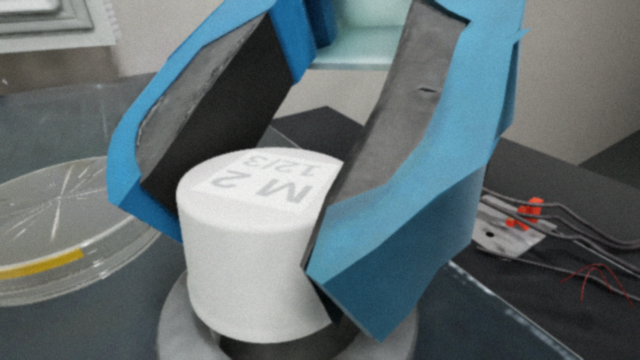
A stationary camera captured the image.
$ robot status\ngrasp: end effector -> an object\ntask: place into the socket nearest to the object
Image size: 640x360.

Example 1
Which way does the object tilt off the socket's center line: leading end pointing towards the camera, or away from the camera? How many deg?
4° towards

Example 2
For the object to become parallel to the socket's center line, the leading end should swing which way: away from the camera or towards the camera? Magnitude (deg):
4° away

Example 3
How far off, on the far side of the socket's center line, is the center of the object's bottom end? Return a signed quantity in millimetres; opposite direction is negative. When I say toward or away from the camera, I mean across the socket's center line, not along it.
-1.2

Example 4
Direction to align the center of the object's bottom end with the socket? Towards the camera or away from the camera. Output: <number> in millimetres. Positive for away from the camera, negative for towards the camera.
1.2

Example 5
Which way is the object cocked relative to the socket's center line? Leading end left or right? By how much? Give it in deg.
5° left

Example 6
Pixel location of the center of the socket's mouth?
[289, 293]

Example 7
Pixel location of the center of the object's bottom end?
[275, 272]

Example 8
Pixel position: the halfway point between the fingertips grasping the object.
[215, 270]

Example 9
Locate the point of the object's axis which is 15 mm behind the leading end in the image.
[273, 222]

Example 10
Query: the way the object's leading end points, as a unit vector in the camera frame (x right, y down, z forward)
[-0.03, 0.90, 0.43]

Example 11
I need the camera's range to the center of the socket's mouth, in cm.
9.7 cm

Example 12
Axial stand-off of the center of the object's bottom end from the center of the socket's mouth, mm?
10.1 mm

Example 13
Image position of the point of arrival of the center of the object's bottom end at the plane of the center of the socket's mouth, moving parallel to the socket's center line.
[279, 298]
